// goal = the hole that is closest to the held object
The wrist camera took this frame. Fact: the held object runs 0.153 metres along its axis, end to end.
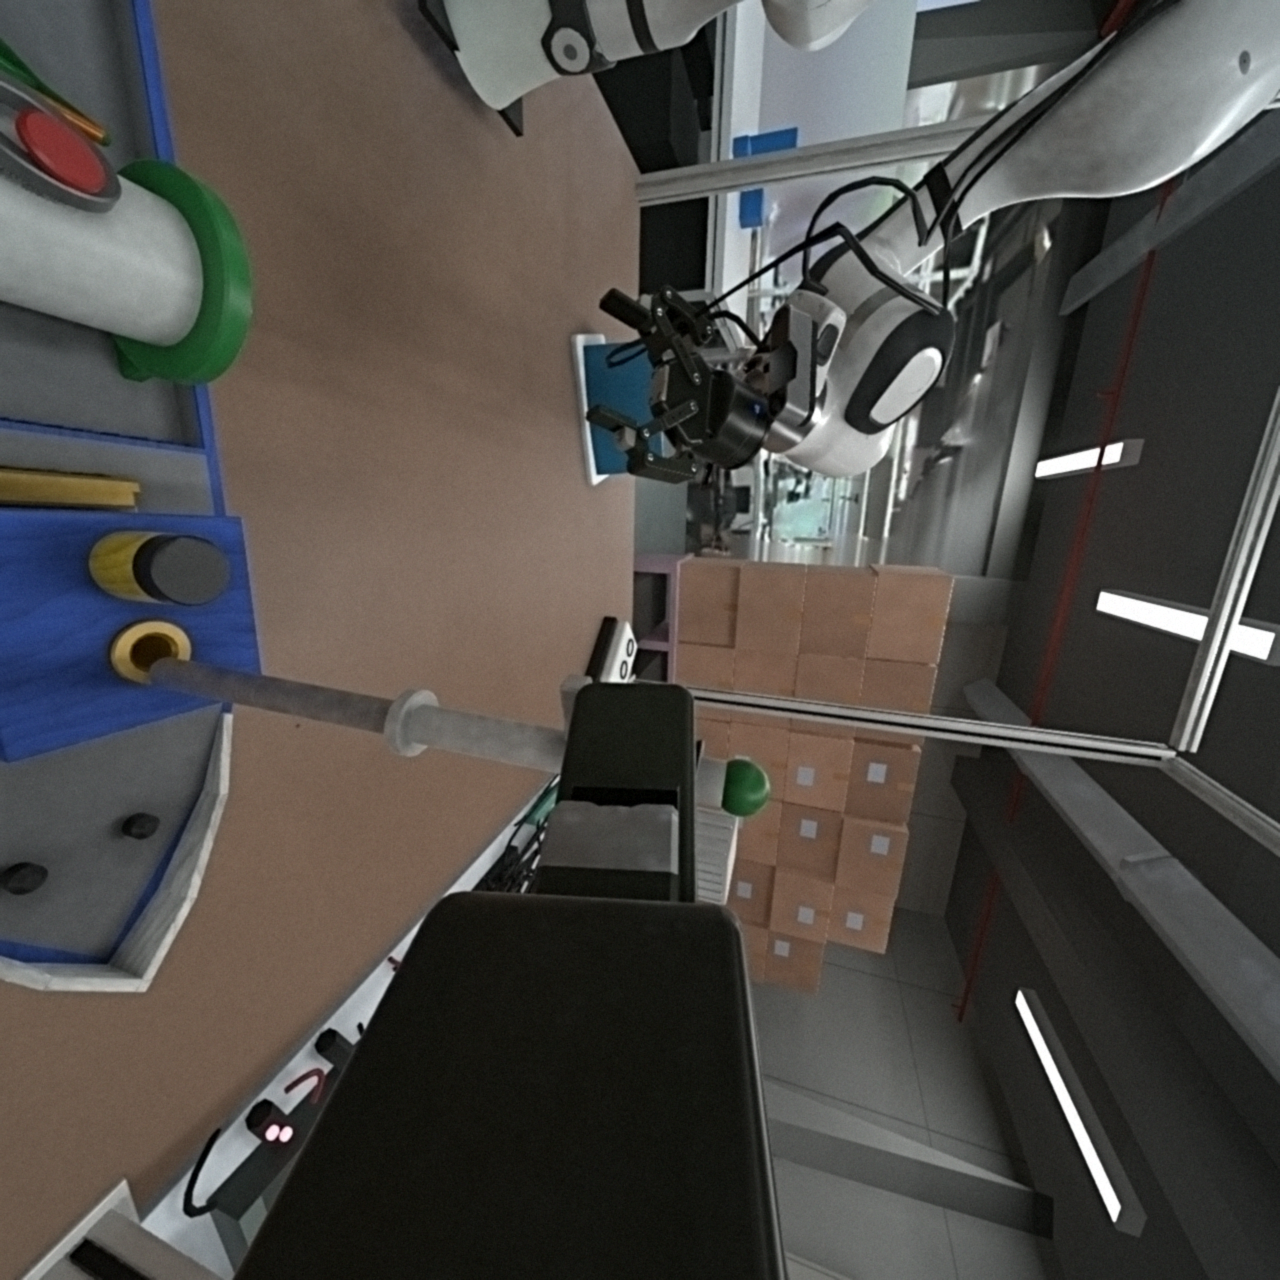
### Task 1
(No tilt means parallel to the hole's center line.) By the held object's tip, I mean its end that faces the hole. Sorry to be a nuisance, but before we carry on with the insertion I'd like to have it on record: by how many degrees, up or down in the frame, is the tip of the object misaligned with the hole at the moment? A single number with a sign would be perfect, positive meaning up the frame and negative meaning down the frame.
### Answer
+2°
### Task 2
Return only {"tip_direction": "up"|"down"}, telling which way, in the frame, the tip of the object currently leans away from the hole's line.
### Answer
{"tip_direction": "up"}
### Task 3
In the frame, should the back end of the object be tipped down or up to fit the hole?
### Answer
up
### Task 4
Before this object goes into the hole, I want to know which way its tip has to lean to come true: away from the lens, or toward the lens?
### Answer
Away from the lens
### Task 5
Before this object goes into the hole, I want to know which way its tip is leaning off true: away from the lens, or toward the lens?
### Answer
Toward the lens
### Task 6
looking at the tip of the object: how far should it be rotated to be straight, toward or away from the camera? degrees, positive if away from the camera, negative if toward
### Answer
+5°
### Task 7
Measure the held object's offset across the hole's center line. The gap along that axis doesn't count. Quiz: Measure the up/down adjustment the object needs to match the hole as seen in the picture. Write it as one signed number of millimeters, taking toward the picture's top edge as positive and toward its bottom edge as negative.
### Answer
+4 mm
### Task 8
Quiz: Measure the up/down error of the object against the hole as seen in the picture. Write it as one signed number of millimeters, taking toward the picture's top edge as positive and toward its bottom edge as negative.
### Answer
-4 mm
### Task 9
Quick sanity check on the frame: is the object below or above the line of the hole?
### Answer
Below
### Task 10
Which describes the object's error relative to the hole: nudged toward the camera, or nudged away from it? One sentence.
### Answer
It's nudged away from the camera.
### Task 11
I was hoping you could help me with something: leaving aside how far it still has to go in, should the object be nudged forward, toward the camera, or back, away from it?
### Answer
forward
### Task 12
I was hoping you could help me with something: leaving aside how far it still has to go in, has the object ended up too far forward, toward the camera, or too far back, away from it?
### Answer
back
